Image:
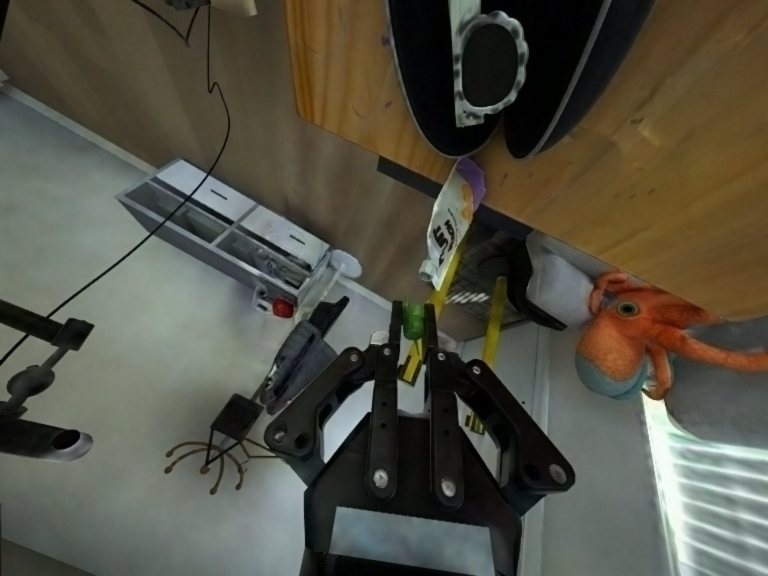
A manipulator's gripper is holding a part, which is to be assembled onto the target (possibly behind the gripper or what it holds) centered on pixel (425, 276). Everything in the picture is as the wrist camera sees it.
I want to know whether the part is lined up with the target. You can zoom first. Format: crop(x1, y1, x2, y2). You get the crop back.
crop(360, 250, 460, 350)
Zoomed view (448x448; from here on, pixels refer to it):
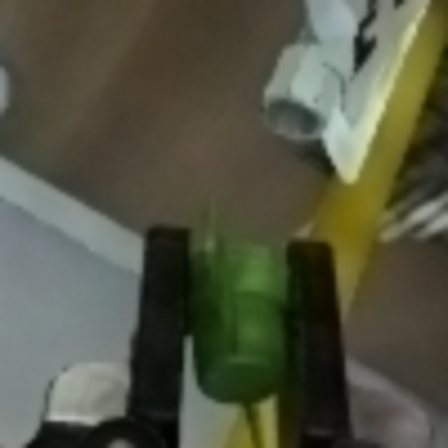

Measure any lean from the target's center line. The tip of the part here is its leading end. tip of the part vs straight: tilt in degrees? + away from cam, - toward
+11°

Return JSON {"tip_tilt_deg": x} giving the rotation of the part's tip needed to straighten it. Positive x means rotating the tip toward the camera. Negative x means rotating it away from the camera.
{"tip_tilt_deg": 11}

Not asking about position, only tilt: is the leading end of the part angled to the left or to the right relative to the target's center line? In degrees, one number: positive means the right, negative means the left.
-22

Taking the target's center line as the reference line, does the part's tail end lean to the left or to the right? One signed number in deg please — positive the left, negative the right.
-22

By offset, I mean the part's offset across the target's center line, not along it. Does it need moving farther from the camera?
No.

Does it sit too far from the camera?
Yes.

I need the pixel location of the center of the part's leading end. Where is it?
(233, 275)

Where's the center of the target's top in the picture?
(292, 118)

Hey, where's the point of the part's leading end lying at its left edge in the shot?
(177, 269)

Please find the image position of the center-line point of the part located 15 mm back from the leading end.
(239, 356)

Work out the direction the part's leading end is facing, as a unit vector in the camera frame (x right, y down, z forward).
[0.01, -0.75, 0.66]

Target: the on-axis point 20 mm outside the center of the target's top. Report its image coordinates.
(254, 210)

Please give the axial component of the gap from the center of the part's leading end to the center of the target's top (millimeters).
30.3

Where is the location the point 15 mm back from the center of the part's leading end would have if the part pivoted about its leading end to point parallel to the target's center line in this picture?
(200, 355)

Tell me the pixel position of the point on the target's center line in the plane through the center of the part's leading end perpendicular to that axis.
(233, 262)

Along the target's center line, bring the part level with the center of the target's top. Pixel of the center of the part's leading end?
(290, 133)
